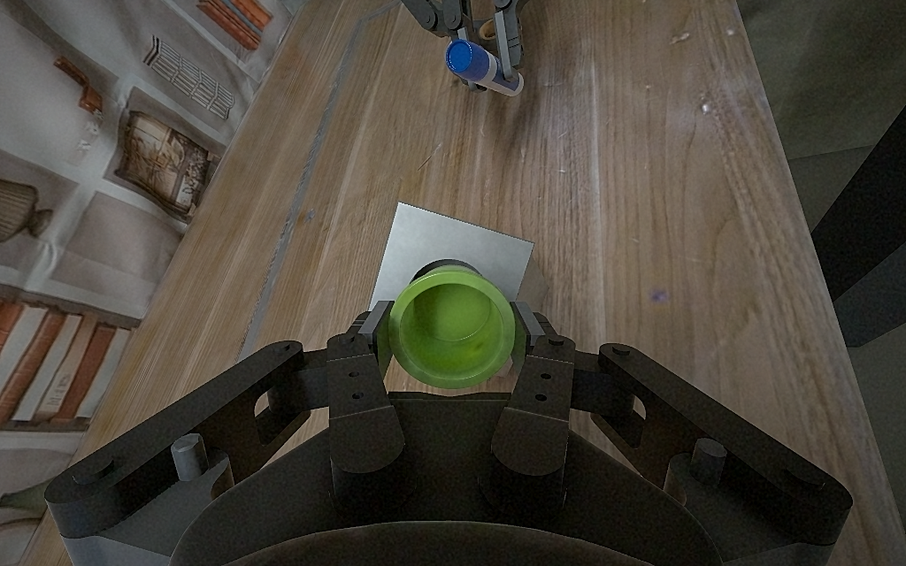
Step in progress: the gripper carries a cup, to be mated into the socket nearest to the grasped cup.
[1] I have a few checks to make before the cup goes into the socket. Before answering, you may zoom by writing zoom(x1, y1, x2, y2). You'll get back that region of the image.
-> zoom(370, 220, 520, 370)
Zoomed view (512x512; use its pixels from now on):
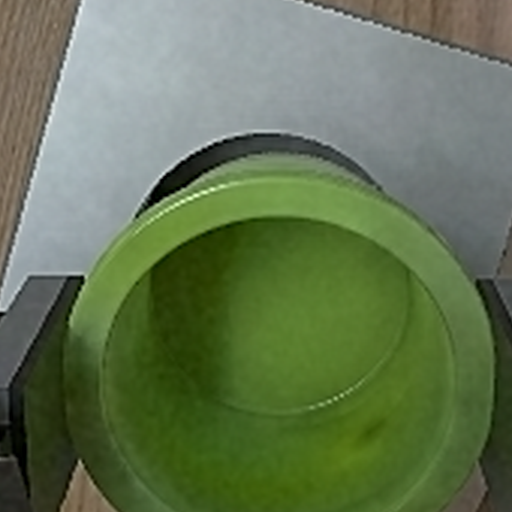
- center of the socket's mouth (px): (267, 279)
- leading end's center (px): (280, 287)
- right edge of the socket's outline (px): (412, 278)
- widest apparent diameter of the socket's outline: 291 px
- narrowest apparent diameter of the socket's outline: 286 px
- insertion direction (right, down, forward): [-0.02, -0.12, 0.99]
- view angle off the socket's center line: 10 degrees
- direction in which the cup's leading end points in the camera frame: [0.00, -0.28, 0.96]
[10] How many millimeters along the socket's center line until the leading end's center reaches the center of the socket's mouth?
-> Unclear from nearly end-on: probably 0 to 12 mm. A look from the side would settle it.
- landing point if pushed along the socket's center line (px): (279, 279)
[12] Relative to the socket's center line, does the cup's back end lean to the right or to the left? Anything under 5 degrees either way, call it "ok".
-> ok
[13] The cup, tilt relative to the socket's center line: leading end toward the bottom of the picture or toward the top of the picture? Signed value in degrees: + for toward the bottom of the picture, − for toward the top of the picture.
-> -9
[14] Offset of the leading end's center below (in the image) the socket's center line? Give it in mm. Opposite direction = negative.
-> 0.0
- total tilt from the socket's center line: 10 degrees
